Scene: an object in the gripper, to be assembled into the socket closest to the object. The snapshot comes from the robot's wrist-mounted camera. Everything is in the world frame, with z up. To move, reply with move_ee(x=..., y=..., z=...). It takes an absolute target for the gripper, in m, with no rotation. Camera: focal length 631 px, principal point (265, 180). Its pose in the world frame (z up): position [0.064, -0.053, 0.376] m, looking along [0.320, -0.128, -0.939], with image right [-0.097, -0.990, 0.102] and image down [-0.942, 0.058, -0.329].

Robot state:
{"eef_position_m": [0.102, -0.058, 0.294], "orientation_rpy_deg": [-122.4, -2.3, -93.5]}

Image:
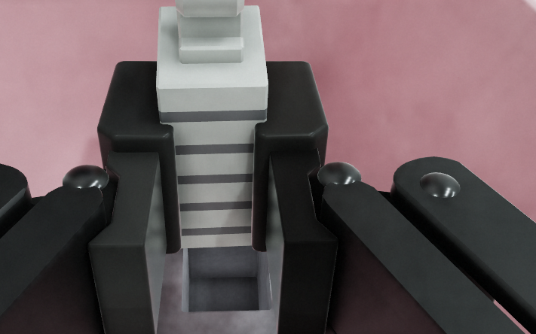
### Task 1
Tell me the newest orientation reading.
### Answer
[-122.4, -2.3, -93.5]
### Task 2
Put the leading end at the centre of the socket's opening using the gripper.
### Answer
move_ee(x=0.095, y=-0.059, z=0.283)
